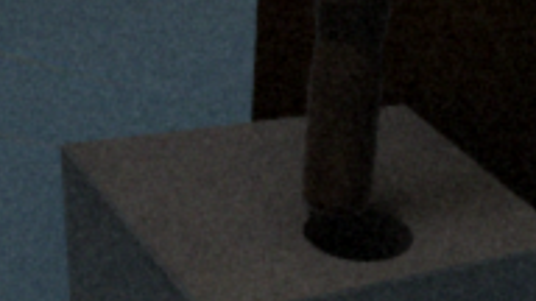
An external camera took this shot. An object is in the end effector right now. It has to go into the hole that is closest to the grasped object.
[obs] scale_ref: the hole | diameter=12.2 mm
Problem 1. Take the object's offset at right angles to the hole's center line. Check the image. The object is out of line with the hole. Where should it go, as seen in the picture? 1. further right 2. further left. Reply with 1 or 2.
1

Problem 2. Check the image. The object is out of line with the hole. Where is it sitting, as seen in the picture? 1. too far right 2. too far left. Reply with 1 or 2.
2

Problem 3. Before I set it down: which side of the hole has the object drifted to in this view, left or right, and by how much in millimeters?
Left, 2.8 millimeters

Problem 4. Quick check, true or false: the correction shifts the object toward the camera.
True

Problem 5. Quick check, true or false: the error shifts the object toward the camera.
False

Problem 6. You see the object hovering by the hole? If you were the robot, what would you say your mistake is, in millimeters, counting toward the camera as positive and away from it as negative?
-2.3 mm
